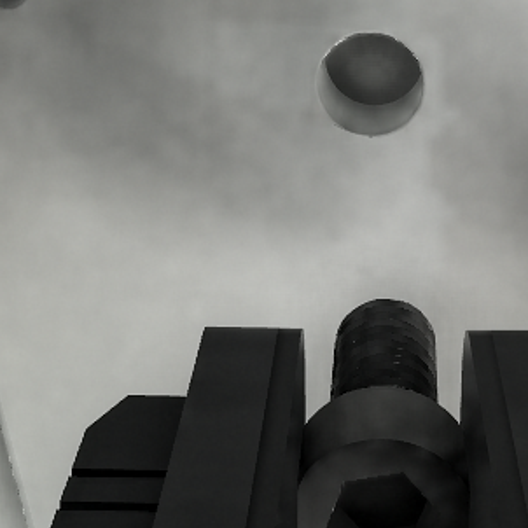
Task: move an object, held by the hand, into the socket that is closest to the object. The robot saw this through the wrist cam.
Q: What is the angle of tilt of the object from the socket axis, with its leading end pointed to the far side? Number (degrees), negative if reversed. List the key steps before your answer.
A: Leading end at [385, 343]
20 mm back along its center line: [382, 462]
If it were straight, that would be at [375, 458]
The difference has a component of 3.5 px to the far side
At about 12.49 px/mm, that's 3.5 / 12.49 = 0.3 mm
Its rear end leans asin(0.3 / 20) = 1° that way, so its leading end points to the near side
Answer: -1

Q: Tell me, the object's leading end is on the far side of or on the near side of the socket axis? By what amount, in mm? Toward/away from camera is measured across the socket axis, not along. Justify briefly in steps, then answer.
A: Leading end at [385, 343], socket at [370, 84]
Gap along the axis ≈ 14.2 mm
Pushed straight in, it lands at [390, 278]
Its miss has a component of 190.1 px to the far side
Scale that way ≈ 10.88 px/mm
Offset = 190.1 / 10.88 = 17.5 mm
Answer: 17.5 mm to the far side

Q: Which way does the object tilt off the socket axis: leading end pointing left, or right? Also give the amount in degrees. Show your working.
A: Leading end at [385, 343]
20 mm back along its center line: [382, 462]
If it were straight, that would be at [375, 458]
The difference has a component of 7.4 px right
At about 14.07 px/mm, that's 7.4 / 14.07 = 0.5 mm
Its rear end leans asin(0.5 / 20) = 1° that way, so its leading end points left
Answer: 1 degree left
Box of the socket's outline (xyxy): [318, 33, 422, 135]
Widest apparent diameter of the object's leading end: 101 px
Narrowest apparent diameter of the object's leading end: 90 px
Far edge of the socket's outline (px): [365, 134]
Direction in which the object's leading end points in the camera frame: [0.02, -0.39, 0.92]
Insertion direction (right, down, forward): [0.05, -0.38, 0.92]
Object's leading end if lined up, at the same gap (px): [362, 134]
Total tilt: 2 degrees
